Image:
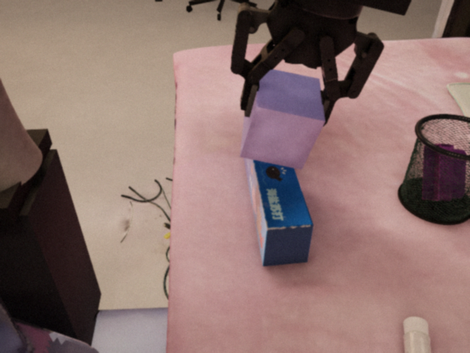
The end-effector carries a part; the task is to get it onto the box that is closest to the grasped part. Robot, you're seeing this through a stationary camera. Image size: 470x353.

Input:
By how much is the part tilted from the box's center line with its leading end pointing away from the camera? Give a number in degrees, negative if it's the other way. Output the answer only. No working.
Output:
10
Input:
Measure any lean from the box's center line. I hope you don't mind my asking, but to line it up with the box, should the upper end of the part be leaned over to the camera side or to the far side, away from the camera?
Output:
Far side
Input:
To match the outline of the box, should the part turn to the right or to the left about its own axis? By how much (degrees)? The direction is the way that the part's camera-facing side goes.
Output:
right, 8 degrees
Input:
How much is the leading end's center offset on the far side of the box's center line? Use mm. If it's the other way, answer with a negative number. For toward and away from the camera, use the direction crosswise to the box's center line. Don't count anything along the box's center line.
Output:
12
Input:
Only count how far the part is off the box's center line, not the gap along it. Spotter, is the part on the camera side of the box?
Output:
No
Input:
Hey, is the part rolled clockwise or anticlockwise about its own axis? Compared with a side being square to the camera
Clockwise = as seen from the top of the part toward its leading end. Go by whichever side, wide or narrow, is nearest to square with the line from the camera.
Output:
anticlockwise
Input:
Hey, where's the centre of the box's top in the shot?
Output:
(272, 162)
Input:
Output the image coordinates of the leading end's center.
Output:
(271, 141)
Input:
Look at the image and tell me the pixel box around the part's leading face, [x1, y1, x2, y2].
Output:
[239, 115, 301, 170]
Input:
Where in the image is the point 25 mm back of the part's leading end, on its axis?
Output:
(277, 125)
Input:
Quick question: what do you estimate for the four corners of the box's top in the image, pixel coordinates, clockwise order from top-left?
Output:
(243, 118), (277, 116), (314, 225), (266, 228)
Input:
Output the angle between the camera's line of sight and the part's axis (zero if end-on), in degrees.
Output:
49 degrees
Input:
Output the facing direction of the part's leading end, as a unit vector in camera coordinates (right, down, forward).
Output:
[-0.20, 0.65, 0.74]
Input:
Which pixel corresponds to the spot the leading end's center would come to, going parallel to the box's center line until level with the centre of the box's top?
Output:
(270, 156)
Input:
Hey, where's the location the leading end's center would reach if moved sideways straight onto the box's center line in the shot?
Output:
(273, 147)
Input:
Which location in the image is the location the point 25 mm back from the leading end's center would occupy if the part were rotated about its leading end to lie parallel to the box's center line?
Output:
(272, 122)
